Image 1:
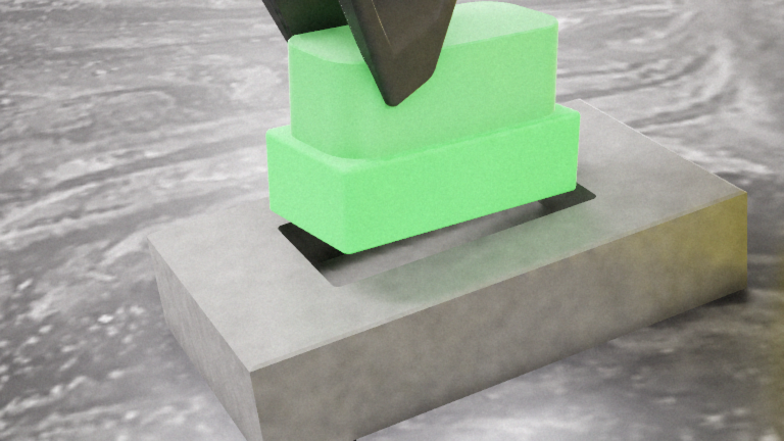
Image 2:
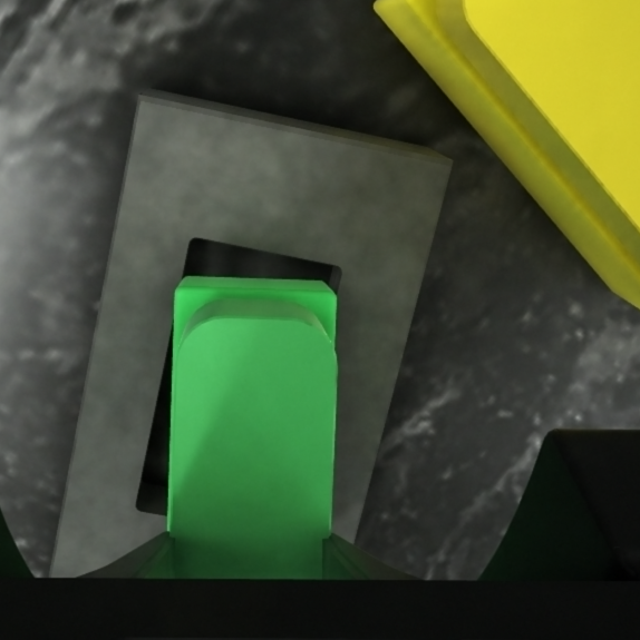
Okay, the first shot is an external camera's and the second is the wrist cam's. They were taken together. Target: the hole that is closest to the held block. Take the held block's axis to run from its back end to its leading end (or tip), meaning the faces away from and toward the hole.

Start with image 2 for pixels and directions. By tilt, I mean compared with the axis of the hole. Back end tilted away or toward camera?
toward
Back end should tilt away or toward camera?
away
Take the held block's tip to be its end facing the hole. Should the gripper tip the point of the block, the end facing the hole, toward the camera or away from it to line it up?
Toward the camera
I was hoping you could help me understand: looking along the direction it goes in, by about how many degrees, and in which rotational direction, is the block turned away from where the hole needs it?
10° counterclockwise
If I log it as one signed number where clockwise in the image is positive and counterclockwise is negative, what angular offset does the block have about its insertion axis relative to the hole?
-10°
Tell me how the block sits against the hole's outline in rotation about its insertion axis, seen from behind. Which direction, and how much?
Counterclockwise, 10 degrees
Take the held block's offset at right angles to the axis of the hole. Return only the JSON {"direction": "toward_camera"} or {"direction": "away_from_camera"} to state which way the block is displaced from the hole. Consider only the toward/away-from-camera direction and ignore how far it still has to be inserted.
{"direction": "away_from_camera"}
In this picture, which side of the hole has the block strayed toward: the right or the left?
It has strayed toward the right.
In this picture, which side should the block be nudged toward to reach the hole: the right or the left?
It should be nudged toward the left.
